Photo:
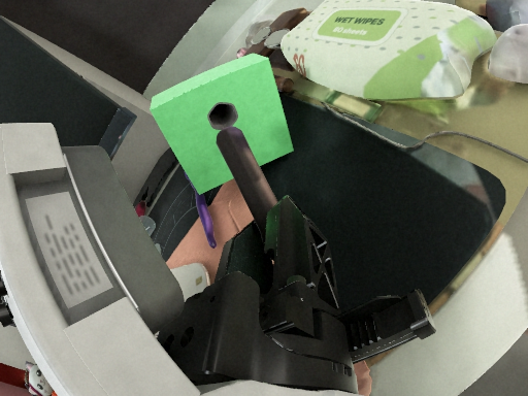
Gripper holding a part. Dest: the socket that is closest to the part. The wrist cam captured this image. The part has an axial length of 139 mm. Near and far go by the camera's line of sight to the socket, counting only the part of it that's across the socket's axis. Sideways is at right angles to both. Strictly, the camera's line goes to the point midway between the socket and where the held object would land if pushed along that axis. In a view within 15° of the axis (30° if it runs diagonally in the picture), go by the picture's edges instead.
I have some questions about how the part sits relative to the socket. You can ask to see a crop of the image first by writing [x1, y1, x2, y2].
[150, 100, 300, 250]
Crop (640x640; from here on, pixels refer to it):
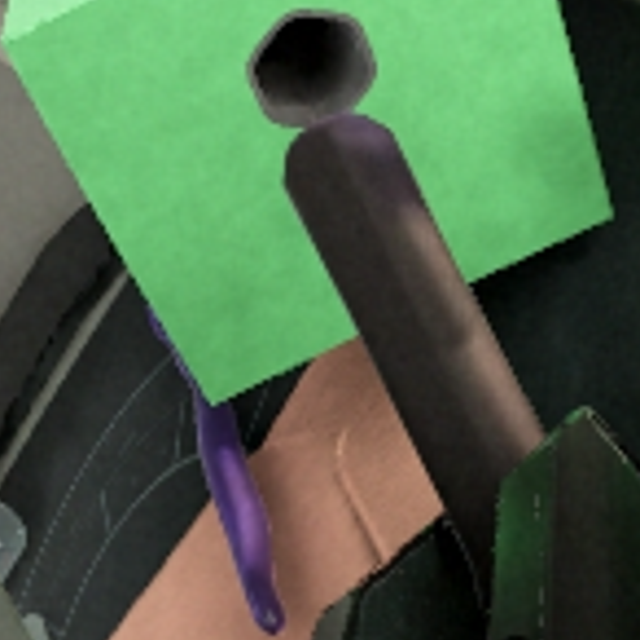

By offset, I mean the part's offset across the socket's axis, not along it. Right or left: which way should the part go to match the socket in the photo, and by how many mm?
Right, 4 mm

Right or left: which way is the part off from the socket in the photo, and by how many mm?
Left, 4 mm

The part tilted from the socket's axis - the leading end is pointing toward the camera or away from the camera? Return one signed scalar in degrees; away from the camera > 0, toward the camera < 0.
-23.4

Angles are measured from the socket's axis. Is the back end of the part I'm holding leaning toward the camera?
No.
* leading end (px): (329, 144)
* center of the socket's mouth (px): (312, 70)
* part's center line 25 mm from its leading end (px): (390, 265)
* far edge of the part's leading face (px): (347, 171)
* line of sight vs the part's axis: 49.9°
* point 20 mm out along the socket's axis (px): (337, 109)
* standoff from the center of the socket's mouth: 30 mm
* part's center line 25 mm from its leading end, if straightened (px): (370, 215)
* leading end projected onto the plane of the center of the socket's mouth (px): (292, 79)
